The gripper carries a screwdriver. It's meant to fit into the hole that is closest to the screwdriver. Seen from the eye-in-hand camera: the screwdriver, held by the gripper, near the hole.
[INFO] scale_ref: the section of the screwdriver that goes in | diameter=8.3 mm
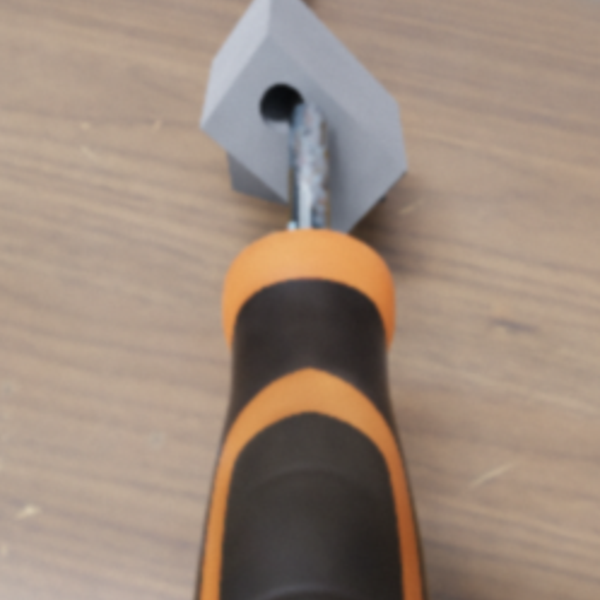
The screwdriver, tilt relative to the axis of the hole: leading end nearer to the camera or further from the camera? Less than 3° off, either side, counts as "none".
Nearer
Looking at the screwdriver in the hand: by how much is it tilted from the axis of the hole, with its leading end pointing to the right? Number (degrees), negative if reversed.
-1
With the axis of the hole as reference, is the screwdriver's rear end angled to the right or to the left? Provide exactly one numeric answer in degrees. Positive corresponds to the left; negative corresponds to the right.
-1
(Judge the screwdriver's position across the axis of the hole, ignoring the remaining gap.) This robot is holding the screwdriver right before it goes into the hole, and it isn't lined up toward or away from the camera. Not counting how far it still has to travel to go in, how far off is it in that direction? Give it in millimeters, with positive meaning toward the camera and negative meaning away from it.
-1.3 mm
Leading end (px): (307, 121)
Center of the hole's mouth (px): (282, 109)
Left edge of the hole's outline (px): (259, 107)
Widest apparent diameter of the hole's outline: 50 px
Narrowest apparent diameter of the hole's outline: 45 px
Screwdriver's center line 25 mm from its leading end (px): (308, 203)
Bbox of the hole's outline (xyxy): [259, 83, 304, 133]
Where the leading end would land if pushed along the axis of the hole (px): (308, 117)
